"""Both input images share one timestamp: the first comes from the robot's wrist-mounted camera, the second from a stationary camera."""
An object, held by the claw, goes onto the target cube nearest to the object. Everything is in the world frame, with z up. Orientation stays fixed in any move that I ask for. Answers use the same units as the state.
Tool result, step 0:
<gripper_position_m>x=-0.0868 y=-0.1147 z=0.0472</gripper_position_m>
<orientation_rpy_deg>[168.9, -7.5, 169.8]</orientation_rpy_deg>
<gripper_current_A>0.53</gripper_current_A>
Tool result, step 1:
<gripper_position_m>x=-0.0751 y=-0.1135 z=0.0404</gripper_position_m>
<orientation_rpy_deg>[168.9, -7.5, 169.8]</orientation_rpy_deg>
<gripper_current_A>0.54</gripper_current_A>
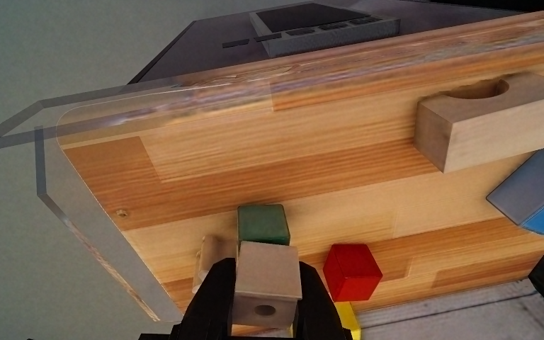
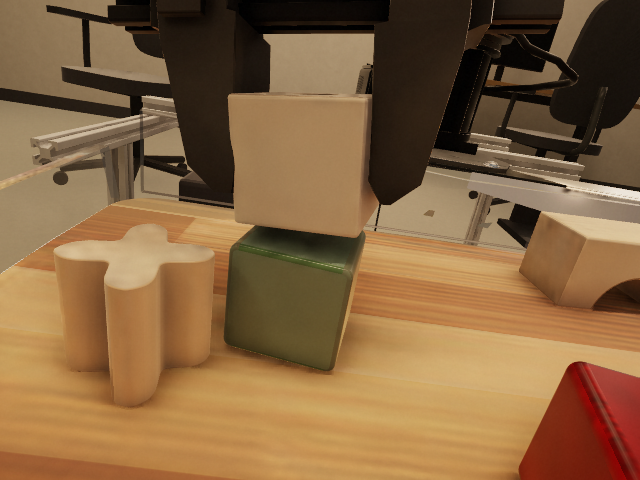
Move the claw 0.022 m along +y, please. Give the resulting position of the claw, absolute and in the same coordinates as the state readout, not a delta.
x=-0.0751 y=-0.0915 z=0.0404
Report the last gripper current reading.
0.54 A
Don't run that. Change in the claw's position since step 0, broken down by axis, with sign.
x=0.0117 y=0.0012 z=-0.0068
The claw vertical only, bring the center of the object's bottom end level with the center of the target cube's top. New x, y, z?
x=-0.0751 y=-0.1135 z=0.0353
